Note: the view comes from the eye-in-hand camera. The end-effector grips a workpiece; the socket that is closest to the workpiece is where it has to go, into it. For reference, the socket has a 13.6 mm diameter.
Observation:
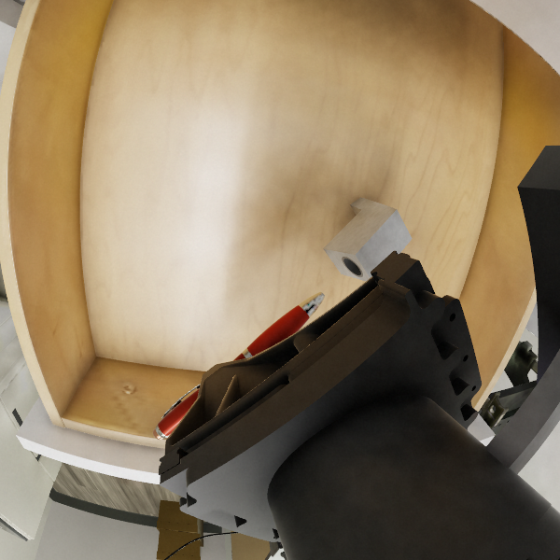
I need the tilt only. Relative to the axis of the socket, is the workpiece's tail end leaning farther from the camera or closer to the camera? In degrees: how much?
farther, 1°
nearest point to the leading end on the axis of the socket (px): [326, 295]
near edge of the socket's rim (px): [355, 264]
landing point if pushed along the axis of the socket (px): [348, 266]
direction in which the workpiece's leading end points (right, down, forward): [0.75, -0.65, 0.14]
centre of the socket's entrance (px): [352, 267]
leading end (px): [323, 294]

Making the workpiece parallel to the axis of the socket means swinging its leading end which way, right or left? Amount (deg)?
left, 4°

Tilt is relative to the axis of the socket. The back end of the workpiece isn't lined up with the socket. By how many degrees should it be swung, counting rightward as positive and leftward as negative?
+4°

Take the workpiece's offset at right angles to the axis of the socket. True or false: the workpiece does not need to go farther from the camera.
True

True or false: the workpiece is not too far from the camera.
False
